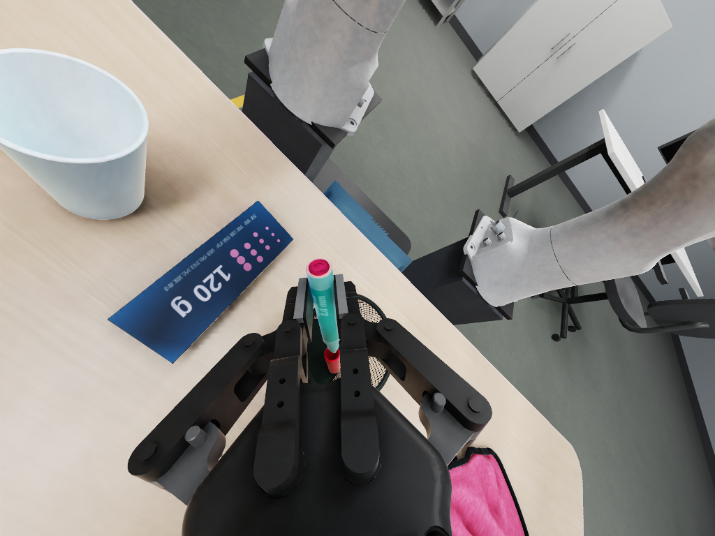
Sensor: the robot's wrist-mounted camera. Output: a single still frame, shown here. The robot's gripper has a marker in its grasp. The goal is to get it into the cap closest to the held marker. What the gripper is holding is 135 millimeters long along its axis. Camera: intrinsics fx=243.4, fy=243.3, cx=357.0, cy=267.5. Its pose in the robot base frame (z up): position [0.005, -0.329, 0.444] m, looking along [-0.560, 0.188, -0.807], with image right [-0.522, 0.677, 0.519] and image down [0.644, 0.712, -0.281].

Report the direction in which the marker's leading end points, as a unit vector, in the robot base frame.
[-0.01, 0.60, -0.80]
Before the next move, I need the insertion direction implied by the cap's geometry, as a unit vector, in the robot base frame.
[0.00, 0.60, -0.80]
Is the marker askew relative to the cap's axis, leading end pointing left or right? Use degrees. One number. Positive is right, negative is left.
+0.6
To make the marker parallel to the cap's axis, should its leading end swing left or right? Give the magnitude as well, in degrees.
0.6 deg left
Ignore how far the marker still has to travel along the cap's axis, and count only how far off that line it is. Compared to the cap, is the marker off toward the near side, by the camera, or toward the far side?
Toward the near side, 1.6 mm.
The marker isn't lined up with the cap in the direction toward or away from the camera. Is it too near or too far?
Too near
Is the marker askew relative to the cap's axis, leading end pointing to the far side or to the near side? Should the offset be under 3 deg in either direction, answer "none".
none
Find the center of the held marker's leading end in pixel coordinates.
[334, 351]
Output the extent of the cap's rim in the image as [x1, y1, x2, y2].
[325, 347, 338, 360]
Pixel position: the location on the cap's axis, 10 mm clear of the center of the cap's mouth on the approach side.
[331, 349]
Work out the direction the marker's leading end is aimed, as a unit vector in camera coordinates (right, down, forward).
[0.00, 0.64, 0.77]
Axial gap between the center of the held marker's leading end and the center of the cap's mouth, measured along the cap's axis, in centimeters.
Can't tell exactly from this far: roughly 0.00 to 1.90 cm. A closer look would settle it.
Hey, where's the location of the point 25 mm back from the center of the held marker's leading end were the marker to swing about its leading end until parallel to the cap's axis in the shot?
[332, 341]
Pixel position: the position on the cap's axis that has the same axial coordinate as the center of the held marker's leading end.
[331, 350]
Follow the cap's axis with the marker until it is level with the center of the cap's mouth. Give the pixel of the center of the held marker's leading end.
[334, 354]
